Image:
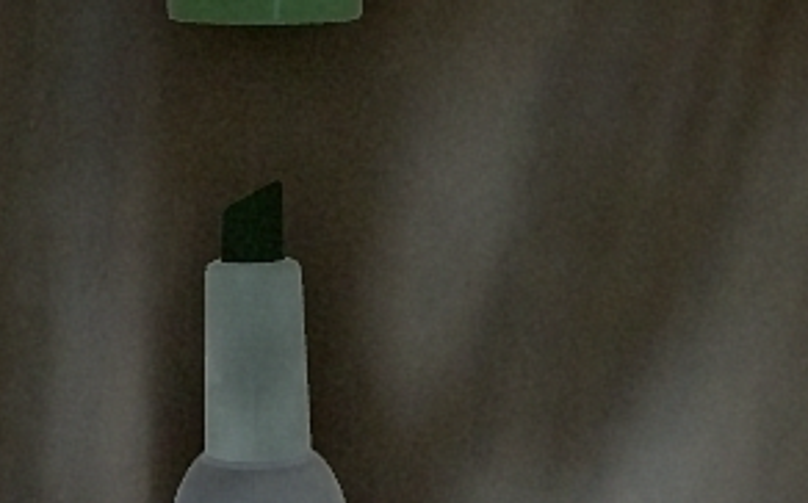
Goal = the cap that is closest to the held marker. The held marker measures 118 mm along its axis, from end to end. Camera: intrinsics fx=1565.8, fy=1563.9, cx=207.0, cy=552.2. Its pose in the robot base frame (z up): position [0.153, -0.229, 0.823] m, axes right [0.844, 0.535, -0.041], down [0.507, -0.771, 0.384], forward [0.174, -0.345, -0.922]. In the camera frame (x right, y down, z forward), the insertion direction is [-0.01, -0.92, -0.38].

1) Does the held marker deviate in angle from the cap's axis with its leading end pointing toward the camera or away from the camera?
away
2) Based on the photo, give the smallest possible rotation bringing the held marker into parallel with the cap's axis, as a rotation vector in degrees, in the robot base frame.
[5, 3, -2]
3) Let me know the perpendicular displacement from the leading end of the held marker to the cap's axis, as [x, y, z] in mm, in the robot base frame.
[0.1, 0.1, -2.6]
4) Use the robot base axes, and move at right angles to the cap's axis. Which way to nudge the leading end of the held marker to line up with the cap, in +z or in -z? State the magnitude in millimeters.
Can't tell exactly from this view: probably between 12.0 mm -z and 3.0 mm +z. I'd look again from closer, or from another side.
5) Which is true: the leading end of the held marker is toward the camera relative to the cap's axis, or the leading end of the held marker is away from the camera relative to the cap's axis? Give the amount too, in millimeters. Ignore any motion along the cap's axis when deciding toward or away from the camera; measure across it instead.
Can't tell exactly from this view: somewhere between 8.0 mm toward and 7.0 mm away. I'd look again from closer, or from another side.
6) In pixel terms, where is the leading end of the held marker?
(261, 180)
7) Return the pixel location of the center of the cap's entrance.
(264, 17)
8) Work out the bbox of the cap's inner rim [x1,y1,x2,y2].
[181, 12, 347, 23]
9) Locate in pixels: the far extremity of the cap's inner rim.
(264, 12)
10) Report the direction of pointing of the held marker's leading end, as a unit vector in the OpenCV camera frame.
[-0.03, -0.96, -0.28]
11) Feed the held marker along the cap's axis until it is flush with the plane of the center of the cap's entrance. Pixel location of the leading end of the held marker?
(262, 19)
